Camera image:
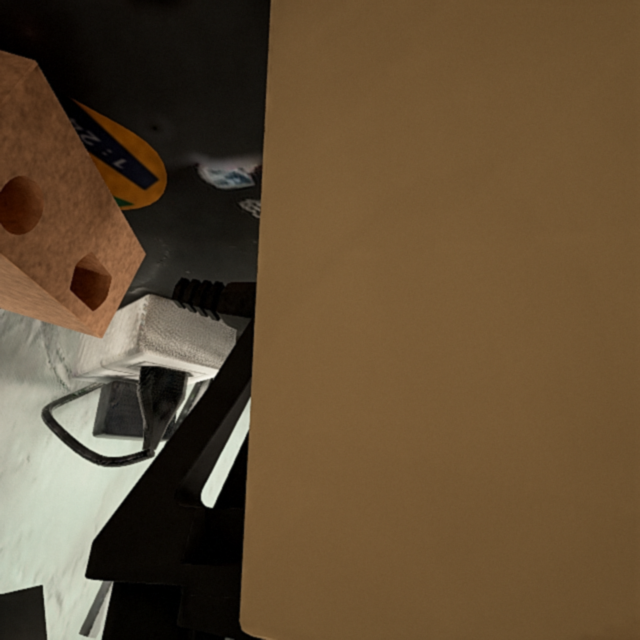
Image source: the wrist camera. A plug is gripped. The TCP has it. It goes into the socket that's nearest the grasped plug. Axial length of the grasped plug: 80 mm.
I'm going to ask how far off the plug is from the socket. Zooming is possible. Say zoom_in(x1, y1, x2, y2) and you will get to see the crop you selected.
zoom_in(0, 130, 290, 420)
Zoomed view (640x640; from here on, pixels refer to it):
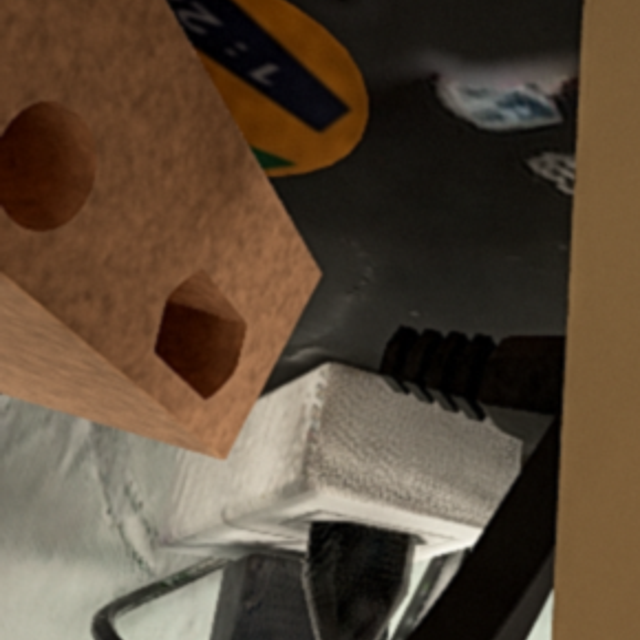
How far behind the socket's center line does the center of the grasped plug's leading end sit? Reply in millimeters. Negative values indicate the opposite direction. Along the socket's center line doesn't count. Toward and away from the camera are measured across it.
+4
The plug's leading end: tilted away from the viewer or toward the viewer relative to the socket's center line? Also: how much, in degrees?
away, 10 deg
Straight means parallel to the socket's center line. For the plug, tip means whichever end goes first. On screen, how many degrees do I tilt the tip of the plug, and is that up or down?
3°, up
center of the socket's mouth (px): (204, 337)
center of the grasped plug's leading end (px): (398, 359)
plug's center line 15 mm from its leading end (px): (481, 378)
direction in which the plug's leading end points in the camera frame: [-0.96, -0.22, 0.18]
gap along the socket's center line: 30 mm
